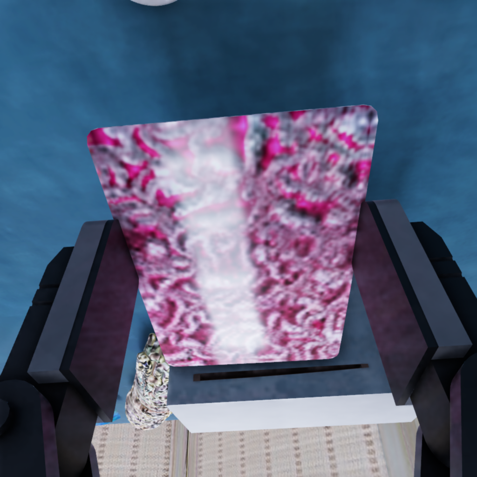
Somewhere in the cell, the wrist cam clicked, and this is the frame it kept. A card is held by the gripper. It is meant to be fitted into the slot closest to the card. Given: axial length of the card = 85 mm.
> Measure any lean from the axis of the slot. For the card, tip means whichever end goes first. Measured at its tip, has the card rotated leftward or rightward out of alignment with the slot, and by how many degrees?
Leftward, 2°
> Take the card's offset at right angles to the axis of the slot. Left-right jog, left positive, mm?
-9.1 mm
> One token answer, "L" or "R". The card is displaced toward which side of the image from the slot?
L
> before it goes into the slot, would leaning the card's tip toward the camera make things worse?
yes
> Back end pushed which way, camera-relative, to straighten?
Toward the camera.
